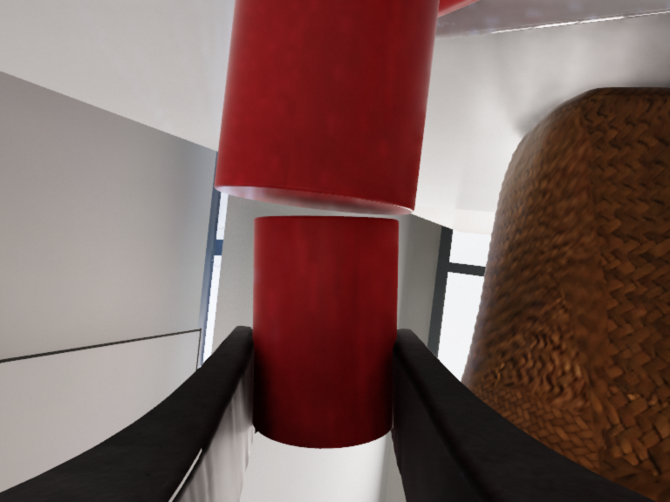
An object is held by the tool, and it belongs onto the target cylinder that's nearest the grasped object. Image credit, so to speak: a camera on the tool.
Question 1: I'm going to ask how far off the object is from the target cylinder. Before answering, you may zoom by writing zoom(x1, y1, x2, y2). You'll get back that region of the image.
zoom(160, 142, 520, 502)
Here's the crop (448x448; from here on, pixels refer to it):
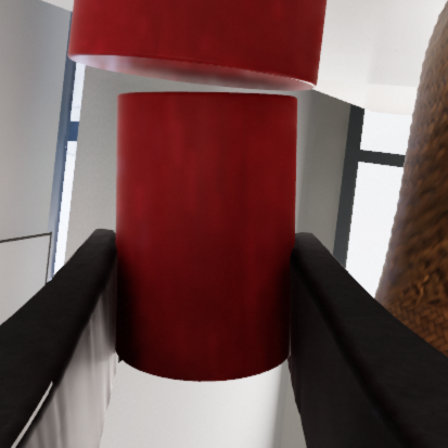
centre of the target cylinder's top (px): [193, 75]
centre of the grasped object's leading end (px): [207, 95]
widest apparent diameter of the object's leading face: 181 px
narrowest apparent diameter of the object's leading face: 7 px
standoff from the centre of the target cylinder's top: 3.1 mm
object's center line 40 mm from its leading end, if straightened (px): [183, 297]
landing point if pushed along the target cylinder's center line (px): [209, 80]
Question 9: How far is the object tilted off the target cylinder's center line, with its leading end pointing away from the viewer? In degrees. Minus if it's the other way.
-0.5
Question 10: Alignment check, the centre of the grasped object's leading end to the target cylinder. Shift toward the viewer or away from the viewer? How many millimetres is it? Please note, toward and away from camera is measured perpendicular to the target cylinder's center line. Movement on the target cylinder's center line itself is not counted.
Hard to tell from this view: probably between 10.0 mm toward and 1.0 mm away. A closer look or another angle would help.
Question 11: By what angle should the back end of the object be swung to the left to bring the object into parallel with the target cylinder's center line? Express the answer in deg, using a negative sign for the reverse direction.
5.8
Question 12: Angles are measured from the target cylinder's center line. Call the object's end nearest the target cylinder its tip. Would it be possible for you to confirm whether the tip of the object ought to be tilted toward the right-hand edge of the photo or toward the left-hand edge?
It ought to be tilted toward the right-hand edge.
